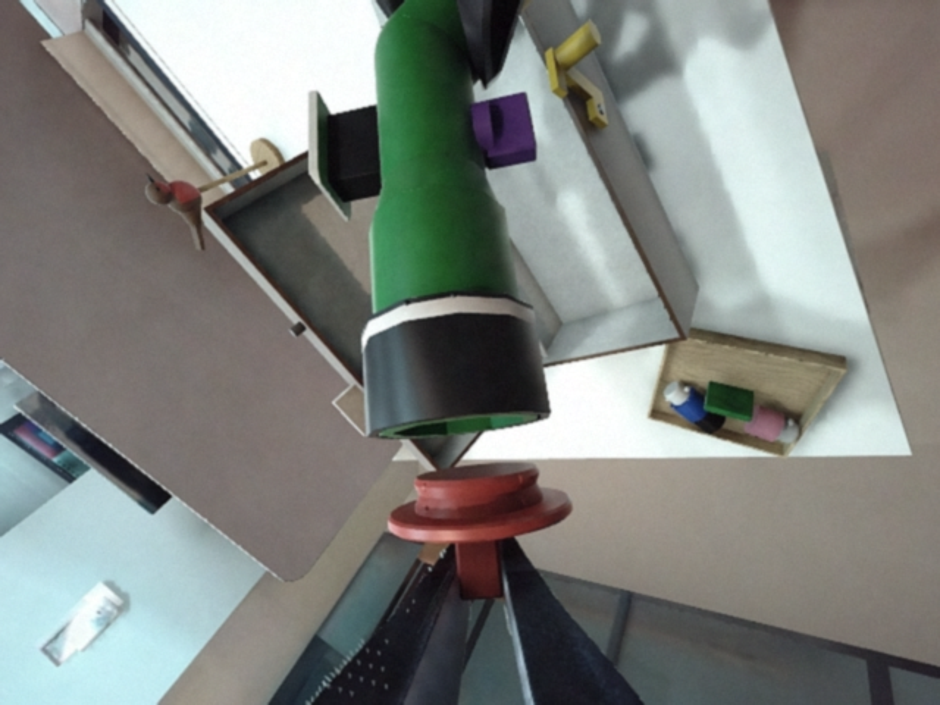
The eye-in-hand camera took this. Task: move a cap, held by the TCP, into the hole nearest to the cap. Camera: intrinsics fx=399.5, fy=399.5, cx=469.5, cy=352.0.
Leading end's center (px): (476, 470)
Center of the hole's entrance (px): (460, 427)
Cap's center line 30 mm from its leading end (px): (486, 569)
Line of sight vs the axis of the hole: 84.4 deg
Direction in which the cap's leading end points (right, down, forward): [-0.10, -0.98, 0.17]
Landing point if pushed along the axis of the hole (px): (471, 426)
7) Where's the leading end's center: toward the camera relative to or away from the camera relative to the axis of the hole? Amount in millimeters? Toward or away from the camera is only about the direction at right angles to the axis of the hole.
Can't tell exactly from this view: somewhere between 16.0 mm toward and 4.0 mm away. A closer look or another angle would help.
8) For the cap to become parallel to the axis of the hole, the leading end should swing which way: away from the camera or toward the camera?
Away
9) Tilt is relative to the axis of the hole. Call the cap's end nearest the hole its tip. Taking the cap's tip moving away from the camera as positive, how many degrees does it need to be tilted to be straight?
6.0°
